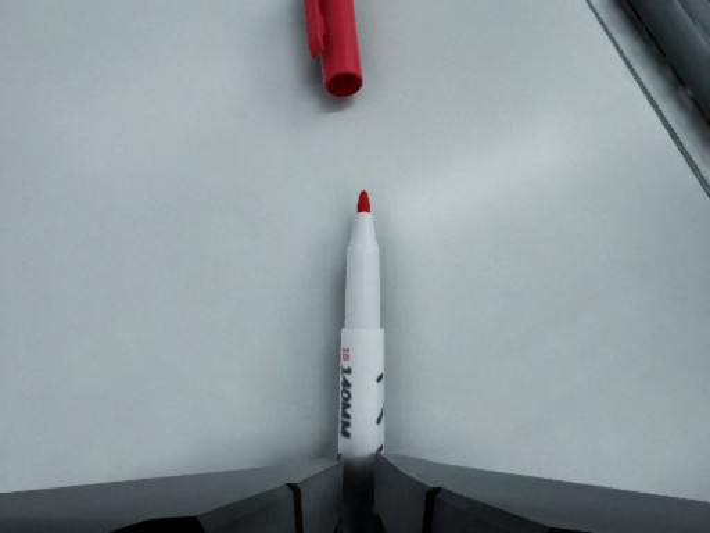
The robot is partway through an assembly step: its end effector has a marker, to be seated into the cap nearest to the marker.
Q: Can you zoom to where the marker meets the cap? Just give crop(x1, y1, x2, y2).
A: crop(180, 30, 480, 330)
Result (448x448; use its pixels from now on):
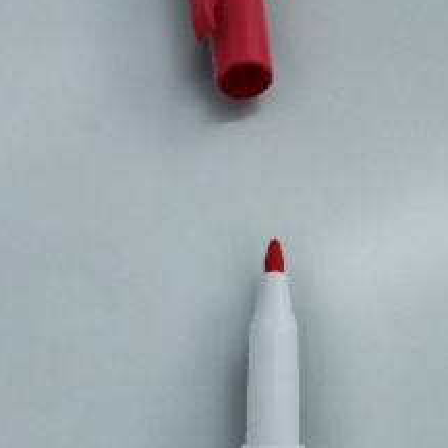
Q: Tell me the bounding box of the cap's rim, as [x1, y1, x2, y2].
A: [220, 63, 269, 98]
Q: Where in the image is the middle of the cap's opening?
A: (244, 81)
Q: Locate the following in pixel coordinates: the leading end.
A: (274, 239)
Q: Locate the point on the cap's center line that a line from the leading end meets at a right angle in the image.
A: (265, 245)
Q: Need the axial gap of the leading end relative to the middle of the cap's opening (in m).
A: 0.0319
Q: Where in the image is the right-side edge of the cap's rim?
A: (269, 77)
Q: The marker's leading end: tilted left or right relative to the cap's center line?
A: Right
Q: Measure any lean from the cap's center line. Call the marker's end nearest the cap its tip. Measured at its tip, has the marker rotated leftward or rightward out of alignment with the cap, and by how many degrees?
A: Rightward, 7.6°
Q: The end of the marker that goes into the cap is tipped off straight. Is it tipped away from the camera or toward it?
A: away
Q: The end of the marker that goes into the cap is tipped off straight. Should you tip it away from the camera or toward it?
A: toward
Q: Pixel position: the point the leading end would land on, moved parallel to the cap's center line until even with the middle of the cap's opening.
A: (252, 70)
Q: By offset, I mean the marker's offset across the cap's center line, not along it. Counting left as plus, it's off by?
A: -1.7 mm
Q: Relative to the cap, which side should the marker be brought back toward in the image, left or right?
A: Left
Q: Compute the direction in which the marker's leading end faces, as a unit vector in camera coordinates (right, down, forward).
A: [0.01, -0.98, 0.18]
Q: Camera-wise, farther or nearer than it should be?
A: Nearer
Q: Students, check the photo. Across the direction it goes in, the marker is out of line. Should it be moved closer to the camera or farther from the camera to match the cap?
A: Farther
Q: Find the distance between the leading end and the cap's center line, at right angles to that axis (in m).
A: 0.0032
